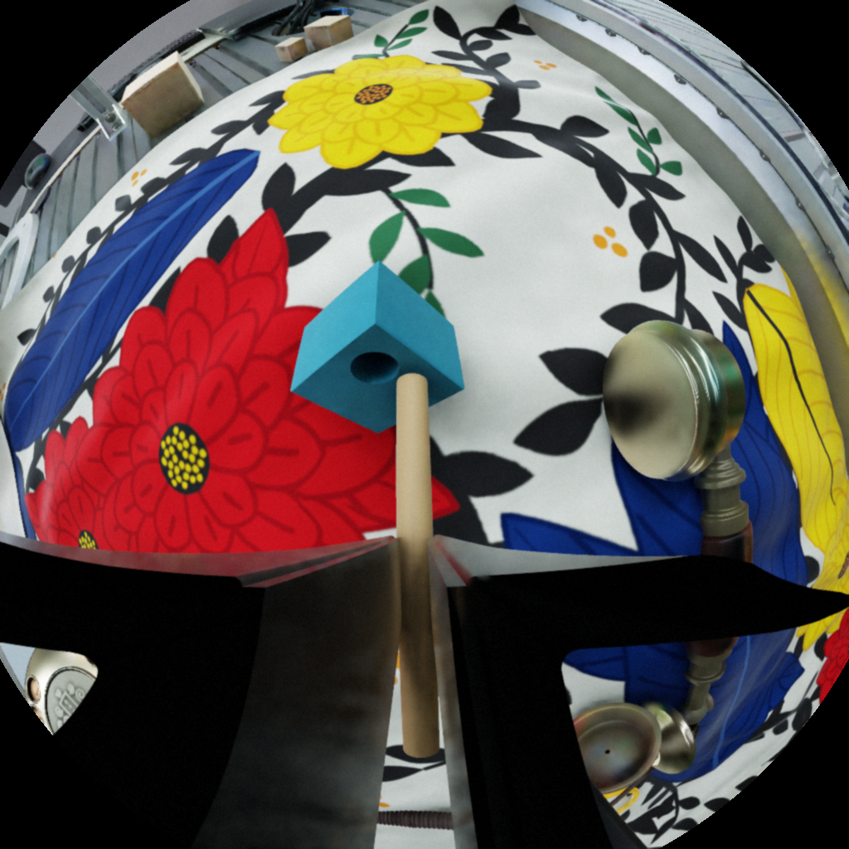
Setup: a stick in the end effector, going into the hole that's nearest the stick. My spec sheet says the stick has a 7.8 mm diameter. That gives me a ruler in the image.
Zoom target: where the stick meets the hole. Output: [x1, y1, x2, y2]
[280, 320, 500, 540]
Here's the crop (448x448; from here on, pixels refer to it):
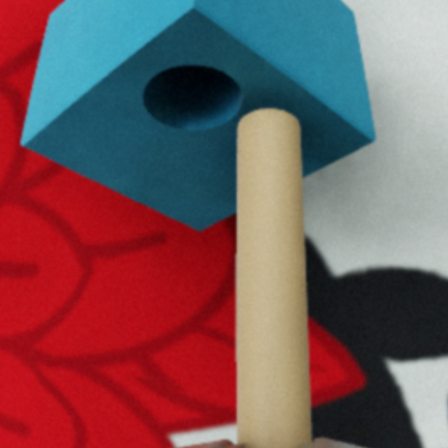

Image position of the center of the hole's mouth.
(192, 99)

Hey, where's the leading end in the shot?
(268, 123)

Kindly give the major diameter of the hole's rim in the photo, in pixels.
100

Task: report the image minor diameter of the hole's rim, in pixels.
65

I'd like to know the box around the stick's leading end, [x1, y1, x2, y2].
[237, 105, 300, 139]

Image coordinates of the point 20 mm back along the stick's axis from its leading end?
(271, 275)

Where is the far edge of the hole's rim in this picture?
(195, 130)

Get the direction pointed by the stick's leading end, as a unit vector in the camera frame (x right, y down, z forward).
[-0.03, -0.91, 0.42]

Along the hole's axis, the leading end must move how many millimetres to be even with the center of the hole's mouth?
1.9 mm

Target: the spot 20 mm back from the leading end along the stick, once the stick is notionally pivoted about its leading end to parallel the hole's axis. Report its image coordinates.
(277, 267)

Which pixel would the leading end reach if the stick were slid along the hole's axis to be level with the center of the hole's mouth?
(268, 111)

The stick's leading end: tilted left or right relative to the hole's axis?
right

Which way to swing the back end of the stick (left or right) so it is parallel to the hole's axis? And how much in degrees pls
2 degrees right

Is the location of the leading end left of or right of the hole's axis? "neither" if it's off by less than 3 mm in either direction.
right

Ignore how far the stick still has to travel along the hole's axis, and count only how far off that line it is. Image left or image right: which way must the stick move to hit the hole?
Image left

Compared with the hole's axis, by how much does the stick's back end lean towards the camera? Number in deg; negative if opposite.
-6

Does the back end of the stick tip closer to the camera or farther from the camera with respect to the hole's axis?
farther

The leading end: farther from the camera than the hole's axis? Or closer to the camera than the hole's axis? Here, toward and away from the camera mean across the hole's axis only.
farther

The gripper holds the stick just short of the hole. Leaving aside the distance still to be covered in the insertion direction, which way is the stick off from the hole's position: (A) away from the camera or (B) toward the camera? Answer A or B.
A
